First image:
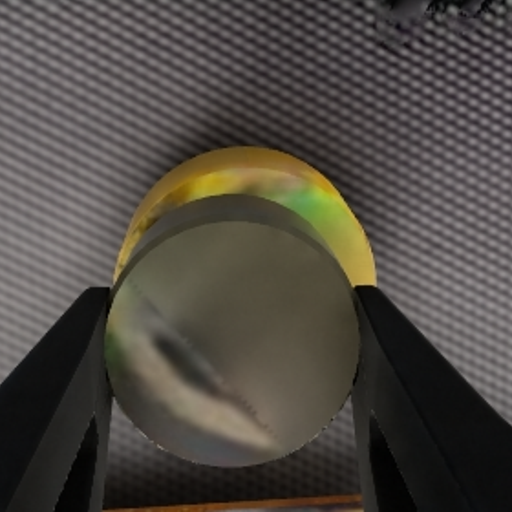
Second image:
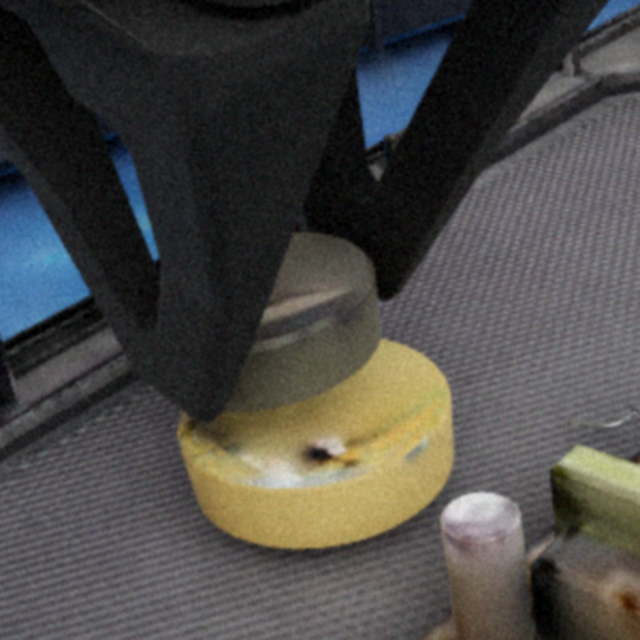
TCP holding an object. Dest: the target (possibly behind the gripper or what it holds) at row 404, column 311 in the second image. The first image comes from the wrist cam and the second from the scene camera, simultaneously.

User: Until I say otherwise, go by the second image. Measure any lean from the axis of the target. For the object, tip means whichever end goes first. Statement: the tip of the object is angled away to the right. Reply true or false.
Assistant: true
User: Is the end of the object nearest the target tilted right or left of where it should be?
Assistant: right
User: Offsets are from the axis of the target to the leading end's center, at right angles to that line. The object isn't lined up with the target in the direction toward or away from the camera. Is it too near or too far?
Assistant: Too far
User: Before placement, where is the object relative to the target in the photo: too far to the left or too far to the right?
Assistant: It's too far to the left.
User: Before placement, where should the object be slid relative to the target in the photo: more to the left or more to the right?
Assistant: It should be slid more to the right.
